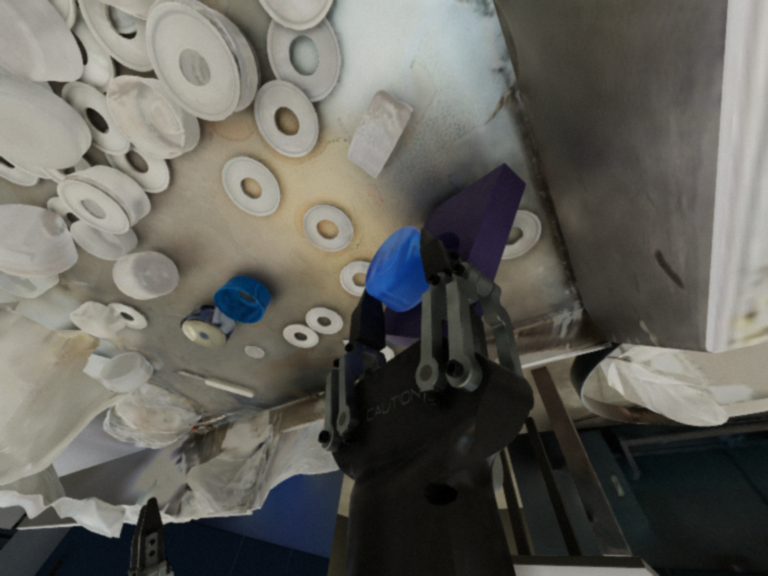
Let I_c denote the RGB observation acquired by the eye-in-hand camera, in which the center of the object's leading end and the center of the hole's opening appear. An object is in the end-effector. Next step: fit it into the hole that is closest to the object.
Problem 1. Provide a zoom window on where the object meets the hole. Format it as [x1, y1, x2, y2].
[350, 160, 540, 350]
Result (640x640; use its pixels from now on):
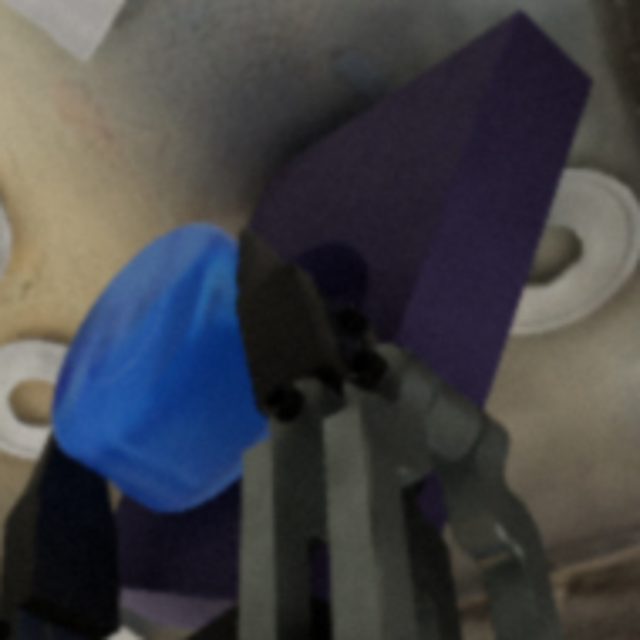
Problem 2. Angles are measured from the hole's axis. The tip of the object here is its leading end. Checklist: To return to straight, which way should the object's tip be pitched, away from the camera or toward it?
The tip should be pitched 8° toward the camera.
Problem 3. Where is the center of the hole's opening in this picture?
[264, 358]
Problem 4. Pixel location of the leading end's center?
[214, 391]
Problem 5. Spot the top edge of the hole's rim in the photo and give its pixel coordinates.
[345, 241]
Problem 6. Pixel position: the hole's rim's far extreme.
[221, 334]
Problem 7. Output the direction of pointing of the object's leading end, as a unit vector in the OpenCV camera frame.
[0.77, 0.47, 0.44]
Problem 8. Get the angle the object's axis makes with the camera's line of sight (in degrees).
60
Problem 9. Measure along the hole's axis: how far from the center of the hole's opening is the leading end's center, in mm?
5 mm
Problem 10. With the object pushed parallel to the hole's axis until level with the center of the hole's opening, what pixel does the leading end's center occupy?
[233, 404]
